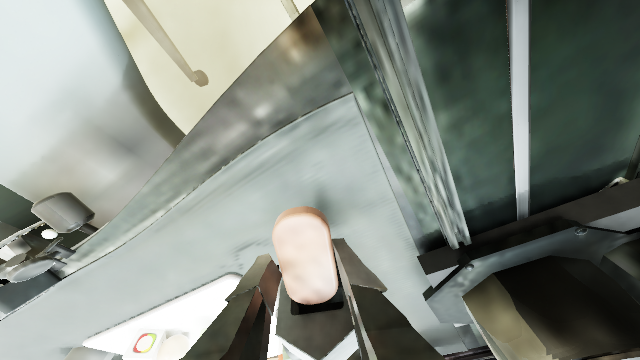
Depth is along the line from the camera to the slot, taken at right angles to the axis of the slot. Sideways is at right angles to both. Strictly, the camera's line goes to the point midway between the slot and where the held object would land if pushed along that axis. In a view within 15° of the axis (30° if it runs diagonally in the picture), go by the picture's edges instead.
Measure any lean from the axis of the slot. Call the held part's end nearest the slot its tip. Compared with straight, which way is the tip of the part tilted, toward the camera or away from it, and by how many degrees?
Toward the camera, 14°
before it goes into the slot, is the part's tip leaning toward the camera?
yes
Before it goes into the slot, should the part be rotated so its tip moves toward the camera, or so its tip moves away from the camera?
It should be rotated so its tip moves away from the camera.
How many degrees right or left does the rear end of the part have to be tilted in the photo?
8° left.
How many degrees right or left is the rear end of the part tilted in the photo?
8° right.
